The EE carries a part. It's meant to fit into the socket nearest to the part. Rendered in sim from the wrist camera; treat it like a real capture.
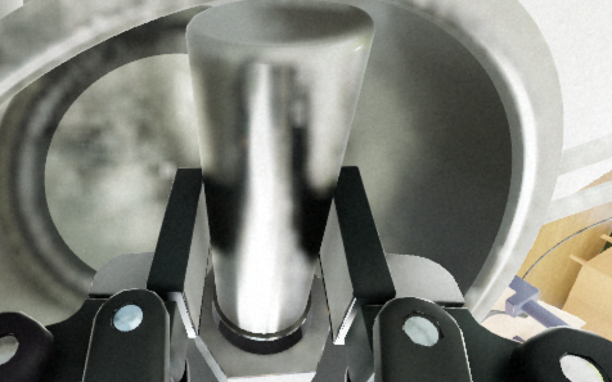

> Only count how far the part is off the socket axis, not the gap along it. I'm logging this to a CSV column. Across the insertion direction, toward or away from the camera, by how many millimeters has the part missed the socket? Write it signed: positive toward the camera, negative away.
-2

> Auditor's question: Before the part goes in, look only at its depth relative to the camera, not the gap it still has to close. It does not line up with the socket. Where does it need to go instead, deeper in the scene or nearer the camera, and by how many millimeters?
Nearer the camera, 2 mm

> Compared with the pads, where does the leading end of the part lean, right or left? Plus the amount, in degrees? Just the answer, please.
left, 1 deg

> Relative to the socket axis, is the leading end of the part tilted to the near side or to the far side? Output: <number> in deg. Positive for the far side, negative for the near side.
-6

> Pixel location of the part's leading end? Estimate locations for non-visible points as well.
(261, 295)

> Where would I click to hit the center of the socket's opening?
(261, 304)

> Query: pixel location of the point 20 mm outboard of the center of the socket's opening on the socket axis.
(263, 276)

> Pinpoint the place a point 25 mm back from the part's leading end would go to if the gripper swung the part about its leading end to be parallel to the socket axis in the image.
(264, 255)

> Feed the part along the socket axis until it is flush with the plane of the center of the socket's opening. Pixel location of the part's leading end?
(261, 300)

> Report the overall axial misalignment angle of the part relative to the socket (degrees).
6 deg
